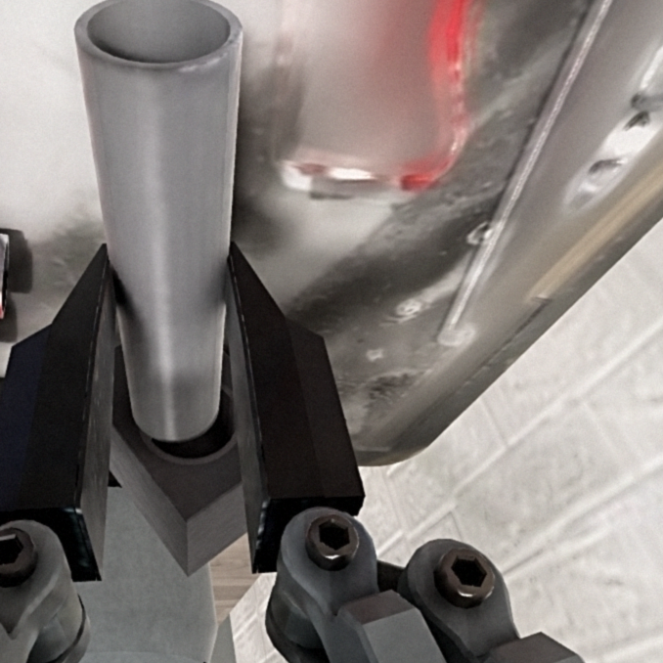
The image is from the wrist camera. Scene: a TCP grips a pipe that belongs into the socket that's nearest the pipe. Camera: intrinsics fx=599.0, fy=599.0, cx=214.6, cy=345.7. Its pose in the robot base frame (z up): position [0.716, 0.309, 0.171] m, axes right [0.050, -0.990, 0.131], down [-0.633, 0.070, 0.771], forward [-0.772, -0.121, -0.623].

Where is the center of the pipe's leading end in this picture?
(175, 404)
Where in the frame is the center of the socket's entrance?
(190, 417)
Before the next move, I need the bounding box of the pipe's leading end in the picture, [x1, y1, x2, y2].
[131, 368, 219, 443]
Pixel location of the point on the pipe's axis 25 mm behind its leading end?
(172, 342)
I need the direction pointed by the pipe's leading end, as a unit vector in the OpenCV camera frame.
[-0.03, 0.61, 0.79]
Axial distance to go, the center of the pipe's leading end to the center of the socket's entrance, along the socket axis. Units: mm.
15 mm
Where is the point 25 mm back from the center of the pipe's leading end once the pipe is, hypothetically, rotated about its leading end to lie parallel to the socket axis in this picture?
(172, 340)
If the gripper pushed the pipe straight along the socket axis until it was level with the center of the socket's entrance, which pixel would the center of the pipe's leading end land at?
(176, 436)
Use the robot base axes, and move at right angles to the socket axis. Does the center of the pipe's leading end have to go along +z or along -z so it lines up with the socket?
-z
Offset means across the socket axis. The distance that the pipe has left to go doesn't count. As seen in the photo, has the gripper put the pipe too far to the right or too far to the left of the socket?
It has put it too far to the left.
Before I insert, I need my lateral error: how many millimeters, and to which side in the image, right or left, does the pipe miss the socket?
4 mm, left
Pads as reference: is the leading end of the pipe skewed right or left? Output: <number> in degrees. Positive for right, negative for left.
-0.2
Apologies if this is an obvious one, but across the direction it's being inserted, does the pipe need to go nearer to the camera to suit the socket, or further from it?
further
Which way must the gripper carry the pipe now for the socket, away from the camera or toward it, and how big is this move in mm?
Away from the camera, 6 mm.
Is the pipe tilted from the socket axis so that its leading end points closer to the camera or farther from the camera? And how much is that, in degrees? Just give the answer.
1.3 degrees farther
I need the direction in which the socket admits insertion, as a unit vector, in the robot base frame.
[-1.00, -0.02, 0.00]
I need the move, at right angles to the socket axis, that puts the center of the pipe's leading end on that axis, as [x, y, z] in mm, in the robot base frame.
[0.1, -4.4, -5.6]
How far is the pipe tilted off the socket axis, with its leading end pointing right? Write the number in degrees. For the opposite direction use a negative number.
0.0
